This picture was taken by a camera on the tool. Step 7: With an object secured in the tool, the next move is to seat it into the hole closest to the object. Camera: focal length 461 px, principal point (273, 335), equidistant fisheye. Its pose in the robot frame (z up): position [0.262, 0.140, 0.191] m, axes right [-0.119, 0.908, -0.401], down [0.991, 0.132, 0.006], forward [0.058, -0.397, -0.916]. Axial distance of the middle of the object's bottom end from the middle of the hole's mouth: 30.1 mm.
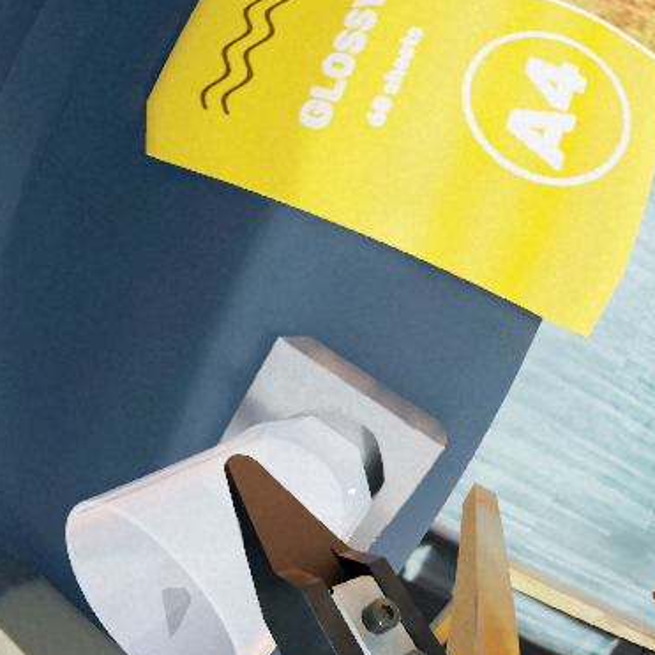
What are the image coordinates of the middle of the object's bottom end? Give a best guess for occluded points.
(309, 476)

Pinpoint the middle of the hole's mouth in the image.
(323, 467)

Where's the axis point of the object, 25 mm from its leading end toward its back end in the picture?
(264, 515)

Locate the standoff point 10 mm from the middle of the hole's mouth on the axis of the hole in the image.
(315, 475)

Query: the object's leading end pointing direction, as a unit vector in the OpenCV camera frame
[0.54, -0.18, 0.82]

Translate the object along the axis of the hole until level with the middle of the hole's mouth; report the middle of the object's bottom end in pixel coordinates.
(336, 453)

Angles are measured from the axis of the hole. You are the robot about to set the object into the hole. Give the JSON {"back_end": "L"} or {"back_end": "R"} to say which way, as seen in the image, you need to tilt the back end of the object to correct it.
{"back_end": "R"}

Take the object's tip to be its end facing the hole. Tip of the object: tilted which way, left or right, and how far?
9.3° to the right

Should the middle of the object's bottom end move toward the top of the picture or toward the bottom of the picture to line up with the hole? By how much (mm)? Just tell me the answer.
down, 6.0 mm

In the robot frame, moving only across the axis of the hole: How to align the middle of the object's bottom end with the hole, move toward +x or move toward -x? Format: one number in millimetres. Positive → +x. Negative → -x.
6.6

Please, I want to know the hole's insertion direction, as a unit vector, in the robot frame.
[0.00, 0.00, -1.00]

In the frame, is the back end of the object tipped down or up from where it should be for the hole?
down

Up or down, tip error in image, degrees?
Up 10.0°

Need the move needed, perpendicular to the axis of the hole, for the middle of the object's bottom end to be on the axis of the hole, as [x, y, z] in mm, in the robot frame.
[6.6, -4.1, 0.0]

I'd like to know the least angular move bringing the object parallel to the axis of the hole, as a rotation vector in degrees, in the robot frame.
[-8, -11, 0]

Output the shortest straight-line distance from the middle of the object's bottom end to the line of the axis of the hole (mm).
7.8 mm
